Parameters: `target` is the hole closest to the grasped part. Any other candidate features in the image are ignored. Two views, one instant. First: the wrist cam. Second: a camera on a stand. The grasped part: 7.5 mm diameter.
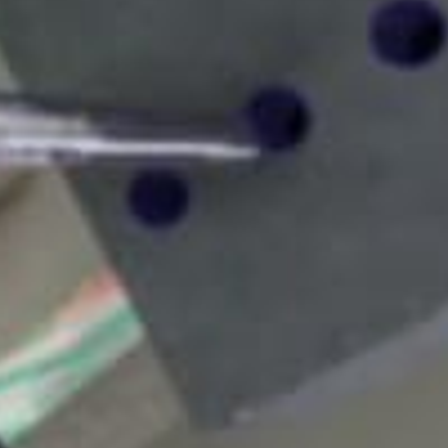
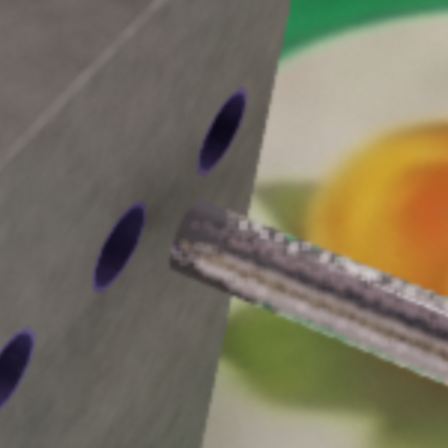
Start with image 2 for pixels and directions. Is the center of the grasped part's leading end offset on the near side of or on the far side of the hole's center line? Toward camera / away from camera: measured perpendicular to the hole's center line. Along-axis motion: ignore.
far side
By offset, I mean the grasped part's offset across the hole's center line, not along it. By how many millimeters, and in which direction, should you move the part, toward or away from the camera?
2.5 mm toward the camera
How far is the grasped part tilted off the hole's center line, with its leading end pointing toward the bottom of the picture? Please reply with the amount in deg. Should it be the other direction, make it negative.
+5
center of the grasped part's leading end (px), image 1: (232, 139)
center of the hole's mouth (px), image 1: (274, 119)
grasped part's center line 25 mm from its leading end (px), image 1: (135, 134)
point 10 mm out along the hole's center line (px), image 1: (241, 110)
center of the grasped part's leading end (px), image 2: (187, 235)
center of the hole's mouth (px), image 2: (119, 247)
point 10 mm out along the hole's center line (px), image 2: (208, 293)
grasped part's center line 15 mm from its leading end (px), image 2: (329, 293)
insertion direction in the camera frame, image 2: [-0.79, -0.44, 0.43]
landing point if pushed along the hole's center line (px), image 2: (145, 214)
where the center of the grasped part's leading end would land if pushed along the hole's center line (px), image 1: (248, 142)
